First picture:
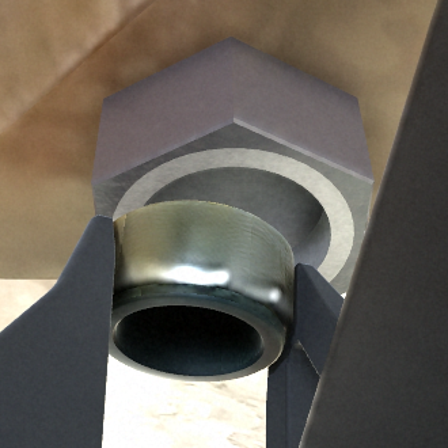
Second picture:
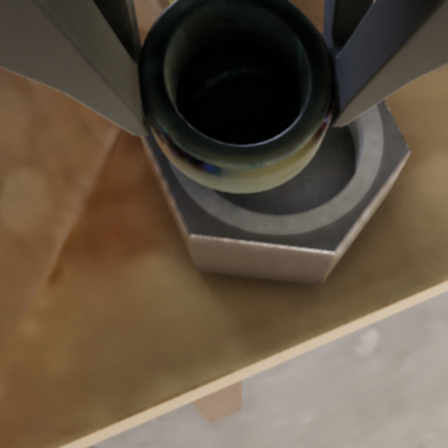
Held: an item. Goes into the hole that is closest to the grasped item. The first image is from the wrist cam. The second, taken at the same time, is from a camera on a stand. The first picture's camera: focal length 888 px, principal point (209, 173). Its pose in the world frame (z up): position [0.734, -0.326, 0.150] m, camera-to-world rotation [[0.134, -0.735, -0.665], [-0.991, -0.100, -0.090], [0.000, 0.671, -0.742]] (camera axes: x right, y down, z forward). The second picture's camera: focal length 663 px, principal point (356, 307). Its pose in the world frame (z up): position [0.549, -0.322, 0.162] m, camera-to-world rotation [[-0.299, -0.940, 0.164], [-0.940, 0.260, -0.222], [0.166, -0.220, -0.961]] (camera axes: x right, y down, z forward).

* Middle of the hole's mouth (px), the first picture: (231, 240)
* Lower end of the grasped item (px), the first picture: (196, 254)
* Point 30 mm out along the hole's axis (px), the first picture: (235, 371)
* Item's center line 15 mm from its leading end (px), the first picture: (189, 327)
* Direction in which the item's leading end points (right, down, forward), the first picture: [0.07, -0.79, 0.61]
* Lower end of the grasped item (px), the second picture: (239, 106)
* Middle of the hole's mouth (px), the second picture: (276, 130)
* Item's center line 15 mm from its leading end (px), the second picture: (239, 78)
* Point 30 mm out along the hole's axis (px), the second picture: (284, 45)
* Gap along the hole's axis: 7 mm
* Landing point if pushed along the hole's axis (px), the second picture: (239, 124)
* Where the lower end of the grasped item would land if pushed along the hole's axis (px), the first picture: (197, 225)

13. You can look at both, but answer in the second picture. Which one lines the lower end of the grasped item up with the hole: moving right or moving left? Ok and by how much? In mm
Right, 8 mm

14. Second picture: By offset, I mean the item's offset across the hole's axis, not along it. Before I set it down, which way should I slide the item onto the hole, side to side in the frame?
Right

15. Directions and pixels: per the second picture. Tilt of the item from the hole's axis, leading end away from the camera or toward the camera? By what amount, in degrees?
Away, 11.0 degrees

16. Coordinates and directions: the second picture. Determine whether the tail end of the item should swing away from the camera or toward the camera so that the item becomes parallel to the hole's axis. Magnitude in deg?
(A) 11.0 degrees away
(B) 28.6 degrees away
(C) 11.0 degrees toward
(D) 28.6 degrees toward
A

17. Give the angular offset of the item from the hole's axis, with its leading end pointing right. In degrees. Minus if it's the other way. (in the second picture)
-0.7

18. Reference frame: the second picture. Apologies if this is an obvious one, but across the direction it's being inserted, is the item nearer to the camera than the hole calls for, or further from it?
further

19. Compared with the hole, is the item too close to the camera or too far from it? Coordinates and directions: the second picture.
Too far

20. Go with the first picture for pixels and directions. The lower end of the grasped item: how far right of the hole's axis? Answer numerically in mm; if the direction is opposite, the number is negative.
-7

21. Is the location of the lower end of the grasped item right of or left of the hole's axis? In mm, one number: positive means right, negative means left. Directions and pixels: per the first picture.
-7
